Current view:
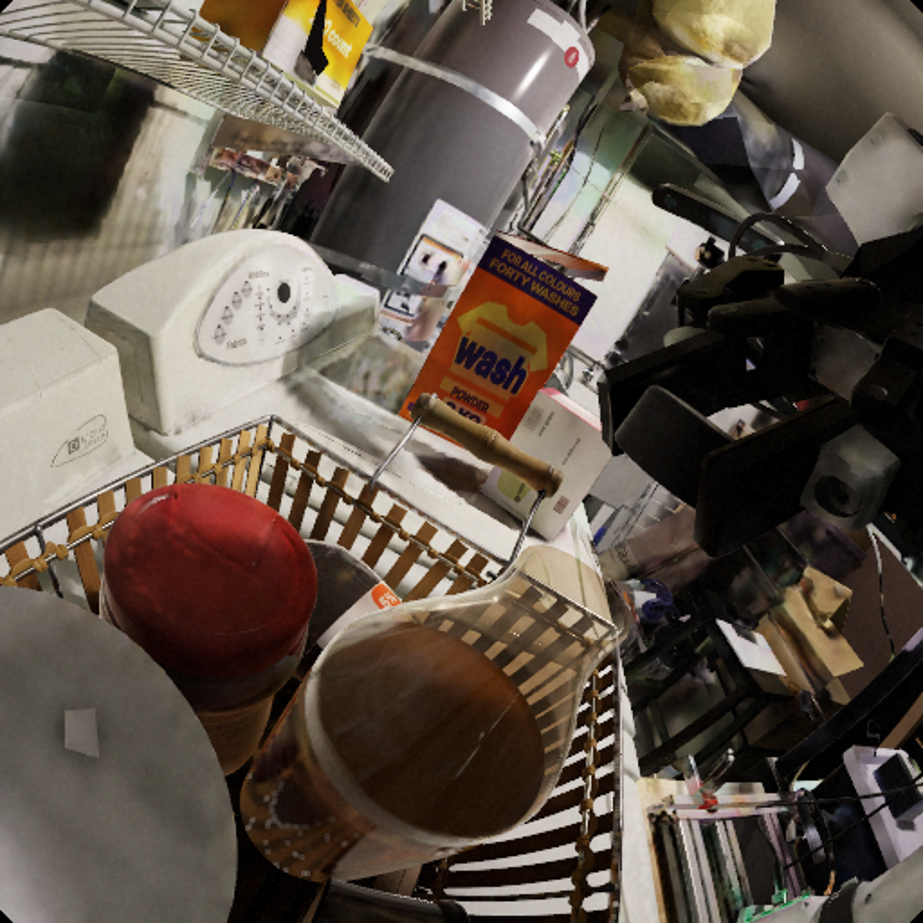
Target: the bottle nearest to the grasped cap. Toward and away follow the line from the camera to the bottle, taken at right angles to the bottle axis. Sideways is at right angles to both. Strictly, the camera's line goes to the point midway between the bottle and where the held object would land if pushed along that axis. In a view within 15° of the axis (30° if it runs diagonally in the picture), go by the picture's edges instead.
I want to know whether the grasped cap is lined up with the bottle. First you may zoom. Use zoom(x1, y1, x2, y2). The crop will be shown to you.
zoom(350, 290, 730, 670)
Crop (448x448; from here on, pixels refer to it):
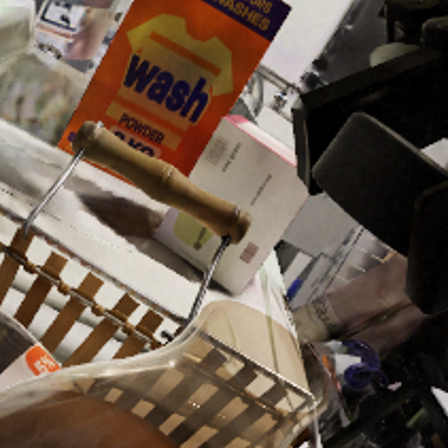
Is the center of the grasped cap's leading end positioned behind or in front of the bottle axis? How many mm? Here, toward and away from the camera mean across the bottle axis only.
20.2 mm behind
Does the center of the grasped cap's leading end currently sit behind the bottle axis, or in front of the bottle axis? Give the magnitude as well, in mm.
20.2 mm behind
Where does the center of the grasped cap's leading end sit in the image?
(377, 218)
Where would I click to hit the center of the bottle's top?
(266, 356)
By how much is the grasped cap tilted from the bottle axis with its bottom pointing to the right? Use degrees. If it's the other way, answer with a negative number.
1
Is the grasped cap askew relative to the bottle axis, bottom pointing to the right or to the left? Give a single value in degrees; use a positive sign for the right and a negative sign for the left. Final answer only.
1
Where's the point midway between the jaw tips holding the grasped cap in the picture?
(349, 204)
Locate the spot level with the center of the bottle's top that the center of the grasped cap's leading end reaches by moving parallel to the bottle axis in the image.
(297, 318)
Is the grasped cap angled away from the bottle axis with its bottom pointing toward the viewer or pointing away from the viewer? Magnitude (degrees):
1° away
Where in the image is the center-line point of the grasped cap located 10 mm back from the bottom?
(409, 173)
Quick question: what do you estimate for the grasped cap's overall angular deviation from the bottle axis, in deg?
1
